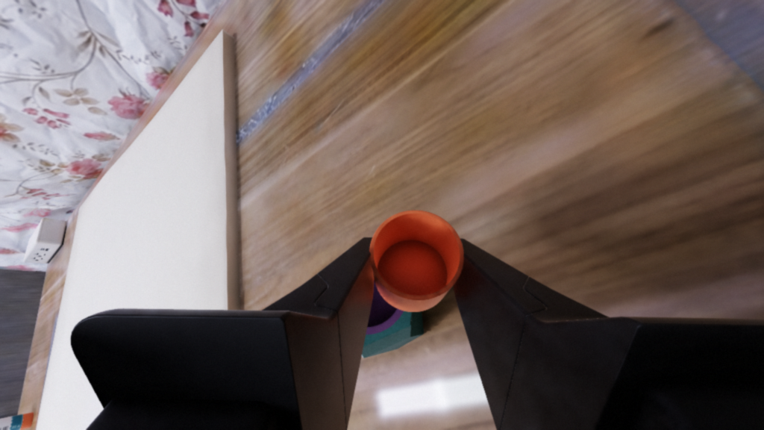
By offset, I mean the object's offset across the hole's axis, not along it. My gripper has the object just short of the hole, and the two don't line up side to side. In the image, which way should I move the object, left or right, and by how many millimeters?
Left, 19.5 mm
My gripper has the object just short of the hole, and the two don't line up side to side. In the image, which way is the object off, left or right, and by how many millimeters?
Right, 19.5 mm
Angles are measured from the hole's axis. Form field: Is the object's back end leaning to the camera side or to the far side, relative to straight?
The back end leans 9° to the camera side.
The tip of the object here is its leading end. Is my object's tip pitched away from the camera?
Yes.
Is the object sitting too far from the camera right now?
No
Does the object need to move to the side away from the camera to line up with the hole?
Yes
